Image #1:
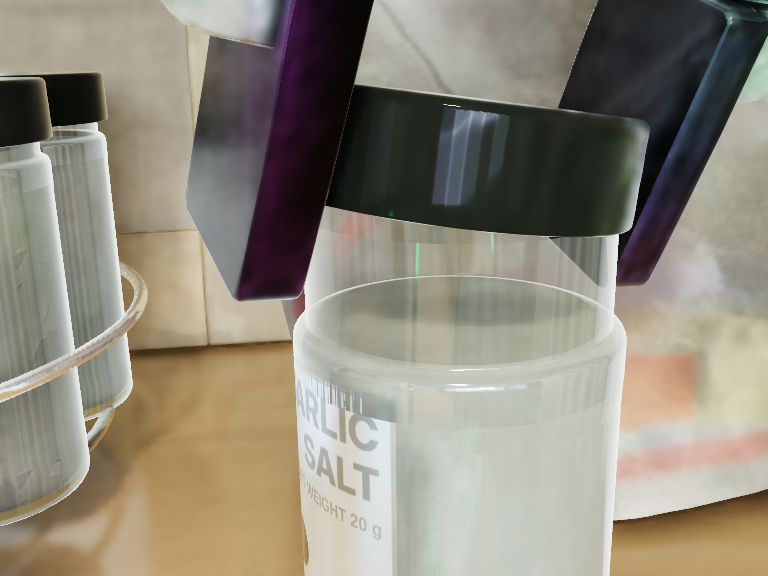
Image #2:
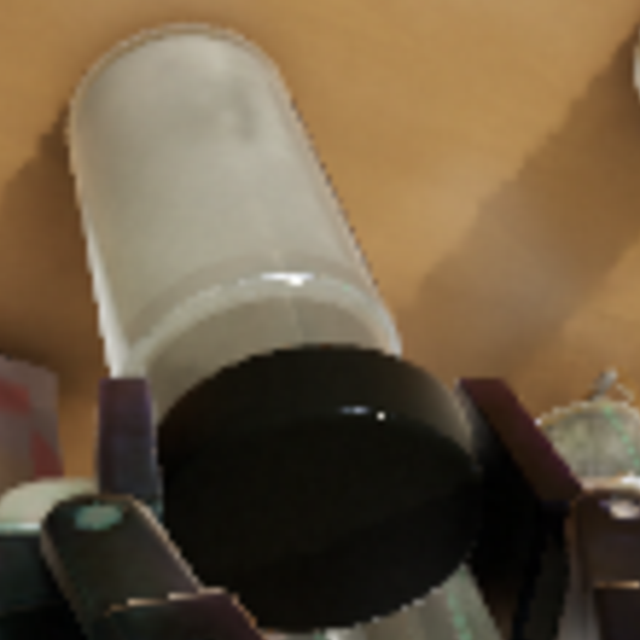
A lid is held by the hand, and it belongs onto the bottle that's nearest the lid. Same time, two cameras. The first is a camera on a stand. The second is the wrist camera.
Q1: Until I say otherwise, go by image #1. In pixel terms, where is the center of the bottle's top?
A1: [457, 313]
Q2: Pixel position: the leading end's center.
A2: [443, 198]
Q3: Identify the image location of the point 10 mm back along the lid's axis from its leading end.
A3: [454, 116]
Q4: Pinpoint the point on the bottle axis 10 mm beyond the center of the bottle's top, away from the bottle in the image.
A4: [457, 239]
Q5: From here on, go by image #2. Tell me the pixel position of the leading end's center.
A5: [309, 467]
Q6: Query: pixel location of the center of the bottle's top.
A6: [263, 394]
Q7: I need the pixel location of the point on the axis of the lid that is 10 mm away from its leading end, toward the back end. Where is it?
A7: [316, 523]
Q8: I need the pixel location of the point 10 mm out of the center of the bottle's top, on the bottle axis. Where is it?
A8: [278, 444]
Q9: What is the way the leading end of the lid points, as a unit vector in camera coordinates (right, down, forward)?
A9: [0.03, -0.67, 0.75]
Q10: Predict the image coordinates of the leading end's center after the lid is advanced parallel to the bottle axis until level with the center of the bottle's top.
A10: [283, 387]
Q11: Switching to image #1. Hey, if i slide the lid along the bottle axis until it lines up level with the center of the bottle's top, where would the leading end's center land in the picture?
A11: [442, 319]
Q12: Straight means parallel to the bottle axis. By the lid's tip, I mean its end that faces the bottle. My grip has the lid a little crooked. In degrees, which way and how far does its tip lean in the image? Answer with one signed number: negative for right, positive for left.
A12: 8°
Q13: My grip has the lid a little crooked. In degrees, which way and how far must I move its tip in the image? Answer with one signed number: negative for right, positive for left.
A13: -8°
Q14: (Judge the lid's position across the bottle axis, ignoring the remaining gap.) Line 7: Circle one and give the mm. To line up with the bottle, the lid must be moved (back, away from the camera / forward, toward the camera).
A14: Back, away from the camera, 2.6 mm
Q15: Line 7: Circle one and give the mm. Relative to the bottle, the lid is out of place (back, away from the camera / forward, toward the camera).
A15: Forward, toward the camera, 2.6 mm
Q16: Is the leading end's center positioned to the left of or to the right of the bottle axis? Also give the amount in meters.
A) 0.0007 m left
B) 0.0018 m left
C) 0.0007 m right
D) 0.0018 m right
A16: B
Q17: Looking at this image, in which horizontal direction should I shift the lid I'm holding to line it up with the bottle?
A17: To the right.
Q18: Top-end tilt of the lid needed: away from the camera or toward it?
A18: The top end needs tilting 3° toward the camera.
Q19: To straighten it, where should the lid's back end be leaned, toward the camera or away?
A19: It should be leaned toward the camera.
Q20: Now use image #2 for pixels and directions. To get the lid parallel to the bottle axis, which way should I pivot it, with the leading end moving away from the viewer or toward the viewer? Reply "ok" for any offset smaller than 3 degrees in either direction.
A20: toward
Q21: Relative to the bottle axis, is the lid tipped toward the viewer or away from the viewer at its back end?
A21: toward
